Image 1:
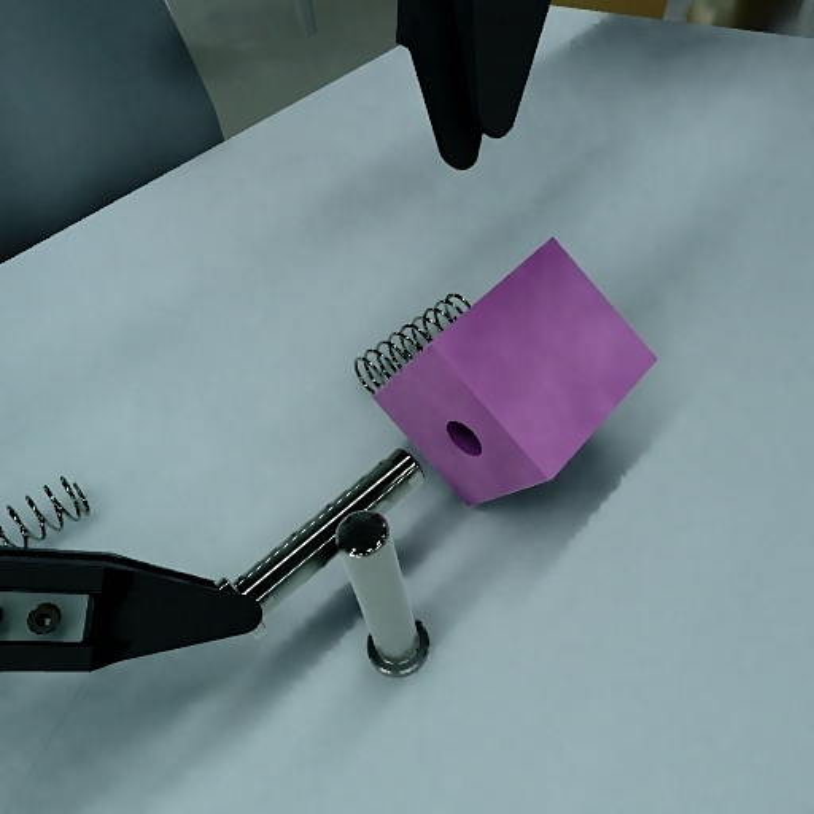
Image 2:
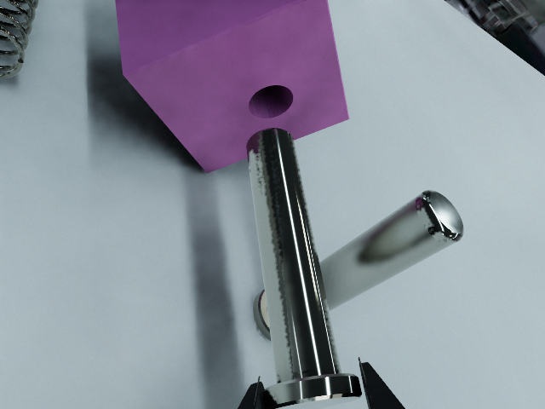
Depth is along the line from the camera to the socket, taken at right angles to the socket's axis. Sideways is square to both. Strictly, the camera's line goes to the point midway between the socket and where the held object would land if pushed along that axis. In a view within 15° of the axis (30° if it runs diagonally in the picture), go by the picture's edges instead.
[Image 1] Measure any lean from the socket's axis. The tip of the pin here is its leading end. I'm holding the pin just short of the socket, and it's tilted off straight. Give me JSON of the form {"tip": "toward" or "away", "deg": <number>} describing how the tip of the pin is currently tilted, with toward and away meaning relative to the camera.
{"tip": "toward", "deg": 5.3}
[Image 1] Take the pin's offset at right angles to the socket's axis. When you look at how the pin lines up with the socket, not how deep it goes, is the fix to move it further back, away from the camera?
No
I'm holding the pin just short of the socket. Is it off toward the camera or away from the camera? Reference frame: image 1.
It's off away from the camera.
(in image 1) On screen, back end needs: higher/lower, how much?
Lower, 3.8°
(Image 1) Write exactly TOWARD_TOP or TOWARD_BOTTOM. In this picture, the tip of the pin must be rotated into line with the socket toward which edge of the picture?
TOWARD_TOP
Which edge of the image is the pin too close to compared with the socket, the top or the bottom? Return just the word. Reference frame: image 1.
top
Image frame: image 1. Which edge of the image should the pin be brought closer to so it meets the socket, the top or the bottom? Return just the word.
bottom
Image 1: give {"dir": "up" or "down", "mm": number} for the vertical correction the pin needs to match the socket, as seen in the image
{"dir": "down", "mm": 5.2}
